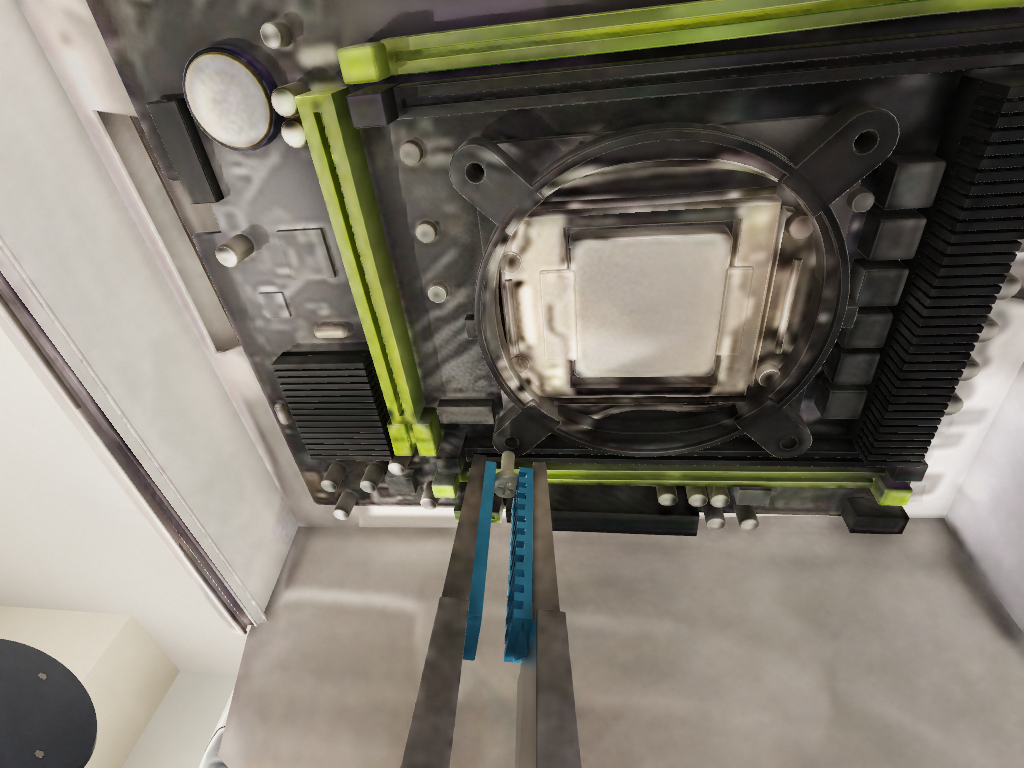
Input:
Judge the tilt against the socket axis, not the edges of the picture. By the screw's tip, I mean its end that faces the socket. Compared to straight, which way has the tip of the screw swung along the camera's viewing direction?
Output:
Away from the camera
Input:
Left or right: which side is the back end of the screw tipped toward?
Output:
Right
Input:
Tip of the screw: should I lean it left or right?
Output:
Right.
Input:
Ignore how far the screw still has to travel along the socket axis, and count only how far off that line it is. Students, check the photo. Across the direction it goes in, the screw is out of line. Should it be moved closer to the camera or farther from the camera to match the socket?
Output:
Closer
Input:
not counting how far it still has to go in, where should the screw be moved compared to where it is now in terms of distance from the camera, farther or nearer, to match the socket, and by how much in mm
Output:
nearer, 3.2 mm
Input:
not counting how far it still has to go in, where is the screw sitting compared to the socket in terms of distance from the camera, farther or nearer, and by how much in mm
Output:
farther, 3.2 mm
